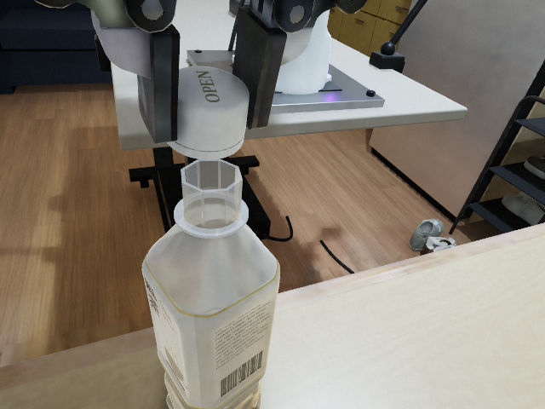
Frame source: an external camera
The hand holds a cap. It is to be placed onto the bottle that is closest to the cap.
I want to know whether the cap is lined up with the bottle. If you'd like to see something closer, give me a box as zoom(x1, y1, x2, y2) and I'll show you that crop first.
zoom(70, 40, 280, 250)
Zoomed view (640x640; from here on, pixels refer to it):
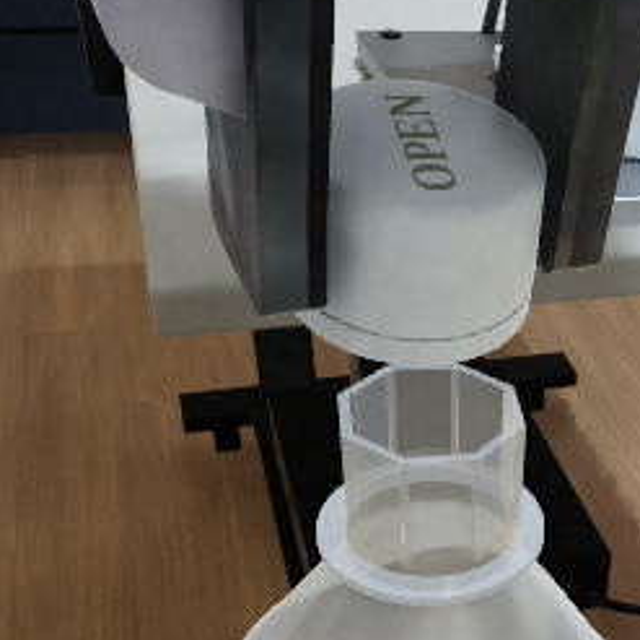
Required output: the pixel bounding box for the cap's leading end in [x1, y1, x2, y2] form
[283, 215, 527, 368]
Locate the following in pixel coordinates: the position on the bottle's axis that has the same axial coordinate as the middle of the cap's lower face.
[430, 305]
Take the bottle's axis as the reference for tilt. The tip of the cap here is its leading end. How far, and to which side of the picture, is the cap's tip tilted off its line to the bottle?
4.5° to the left
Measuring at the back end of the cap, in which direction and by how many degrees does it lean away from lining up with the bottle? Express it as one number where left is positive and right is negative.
-4.5°
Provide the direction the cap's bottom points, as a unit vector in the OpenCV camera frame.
[-0.20, 0.65, 0.73]
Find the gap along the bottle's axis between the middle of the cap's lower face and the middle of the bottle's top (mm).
15.5 mm
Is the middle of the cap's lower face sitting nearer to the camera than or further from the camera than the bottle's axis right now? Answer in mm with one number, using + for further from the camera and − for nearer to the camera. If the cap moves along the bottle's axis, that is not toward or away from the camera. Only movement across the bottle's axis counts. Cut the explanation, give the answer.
5.1
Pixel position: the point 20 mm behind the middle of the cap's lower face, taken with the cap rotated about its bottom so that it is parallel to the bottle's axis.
[406, 131]
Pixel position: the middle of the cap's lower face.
[409, 286]
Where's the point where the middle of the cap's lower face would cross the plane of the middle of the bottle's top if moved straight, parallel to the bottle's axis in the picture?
[412, 389]
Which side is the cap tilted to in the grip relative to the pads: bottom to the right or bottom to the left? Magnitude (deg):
Right, 0.4°
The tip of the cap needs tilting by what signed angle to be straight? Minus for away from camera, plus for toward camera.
+11.5°
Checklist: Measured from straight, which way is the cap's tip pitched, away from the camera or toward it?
The tip is pitched 11.5° away from the camera.
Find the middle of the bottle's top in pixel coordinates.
[431, 409]
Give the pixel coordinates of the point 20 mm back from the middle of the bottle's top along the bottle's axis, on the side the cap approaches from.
[430, 272]
